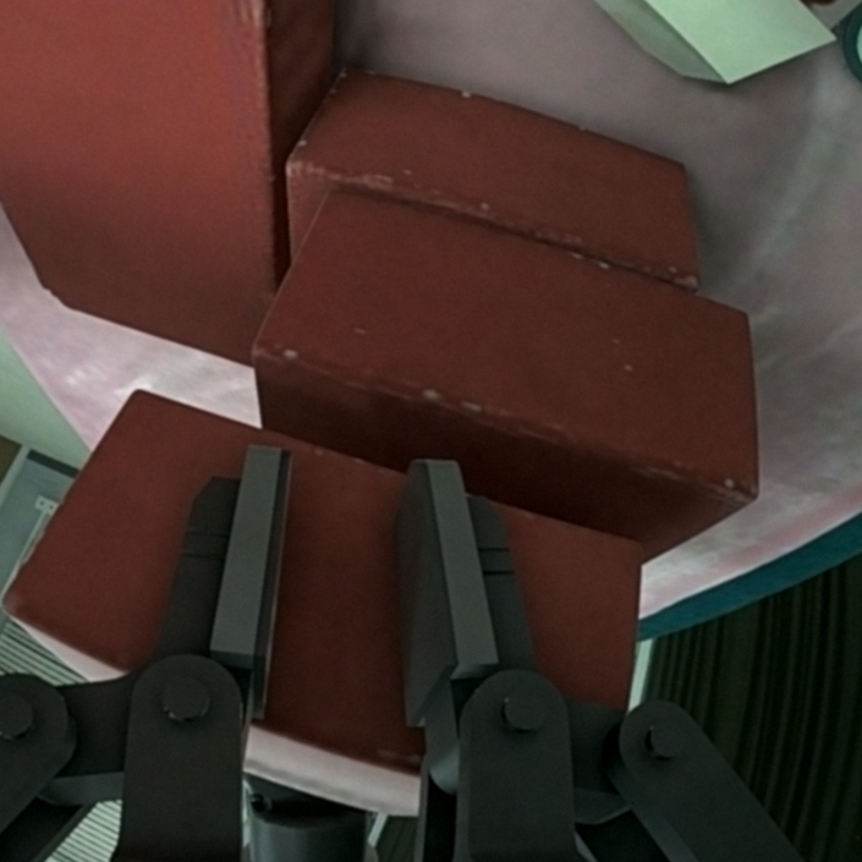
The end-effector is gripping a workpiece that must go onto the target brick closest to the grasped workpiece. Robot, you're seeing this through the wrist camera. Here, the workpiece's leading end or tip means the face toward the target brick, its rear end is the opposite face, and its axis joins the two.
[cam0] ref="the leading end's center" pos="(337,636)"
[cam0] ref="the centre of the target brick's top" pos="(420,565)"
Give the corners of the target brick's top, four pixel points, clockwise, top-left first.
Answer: (230,343), (763,500), (488,641), (282,578)

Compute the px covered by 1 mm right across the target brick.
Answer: 2.6

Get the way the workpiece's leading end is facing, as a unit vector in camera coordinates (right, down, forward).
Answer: [0.33, -0.69, 0.64]

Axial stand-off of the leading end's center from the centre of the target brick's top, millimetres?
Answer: 34.9 mm

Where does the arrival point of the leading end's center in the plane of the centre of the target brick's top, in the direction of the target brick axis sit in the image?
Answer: (368,549)

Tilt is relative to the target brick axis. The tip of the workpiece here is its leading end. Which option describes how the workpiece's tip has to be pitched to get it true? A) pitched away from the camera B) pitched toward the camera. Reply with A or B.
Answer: B

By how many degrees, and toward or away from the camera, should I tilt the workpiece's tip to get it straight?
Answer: 10 degrees, toward the camera.

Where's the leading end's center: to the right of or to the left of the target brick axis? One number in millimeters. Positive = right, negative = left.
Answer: -20.9

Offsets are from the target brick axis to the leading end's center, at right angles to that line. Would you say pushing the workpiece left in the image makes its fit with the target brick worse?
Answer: Yes

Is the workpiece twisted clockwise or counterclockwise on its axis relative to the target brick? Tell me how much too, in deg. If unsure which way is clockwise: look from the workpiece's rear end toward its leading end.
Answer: 0°

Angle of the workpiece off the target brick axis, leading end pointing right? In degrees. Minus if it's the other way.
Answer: -1

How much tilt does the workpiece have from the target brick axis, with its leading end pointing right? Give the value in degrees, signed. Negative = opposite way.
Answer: -1

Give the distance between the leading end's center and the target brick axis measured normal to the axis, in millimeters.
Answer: 21.0
